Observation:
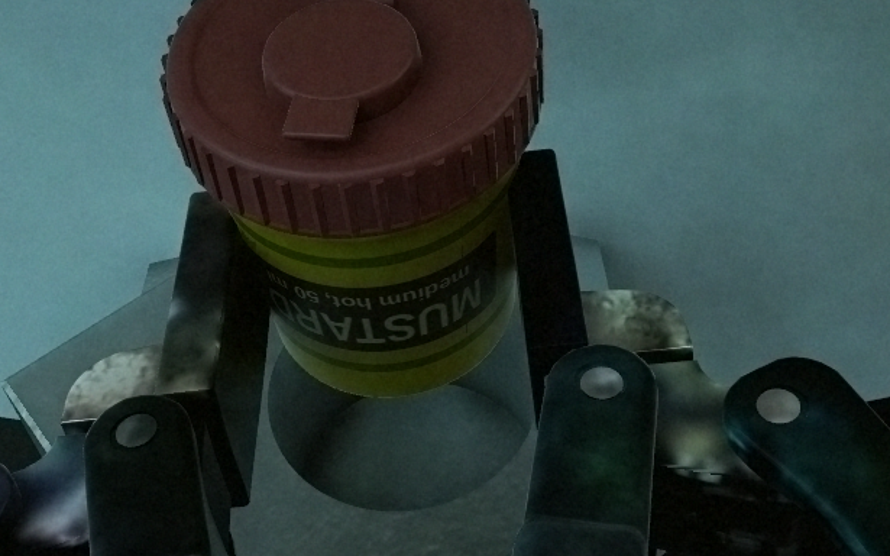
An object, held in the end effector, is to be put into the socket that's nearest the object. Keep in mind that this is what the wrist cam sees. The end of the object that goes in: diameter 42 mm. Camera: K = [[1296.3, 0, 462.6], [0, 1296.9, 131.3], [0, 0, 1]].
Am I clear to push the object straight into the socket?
Yes. It's lined up and straight, so push it straight in.
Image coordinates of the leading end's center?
x=395, y=297
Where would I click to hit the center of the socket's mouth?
x=403, y=385
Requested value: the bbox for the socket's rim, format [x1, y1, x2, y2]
[267, 277, 539, 510]
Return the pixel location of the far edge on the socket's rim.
x=386, y=278
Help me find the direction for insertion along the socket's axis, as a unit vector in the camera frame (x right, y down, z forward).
[0.06, 0.69, 0.72]
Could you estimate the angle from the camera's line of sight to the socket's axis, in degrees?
33
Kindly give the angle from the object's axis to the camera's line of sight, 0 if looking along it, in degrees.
37
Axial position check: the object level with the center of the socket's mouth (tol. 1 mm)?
no
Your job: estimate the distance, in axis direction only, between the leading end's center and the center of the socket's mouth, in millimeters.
23.6
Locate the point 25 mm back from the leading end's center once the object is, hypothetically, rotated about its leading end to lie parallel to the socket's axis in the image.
x=379, y=192
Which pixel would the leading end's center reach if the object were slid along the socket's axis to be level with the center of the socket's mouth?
x=408, y=380
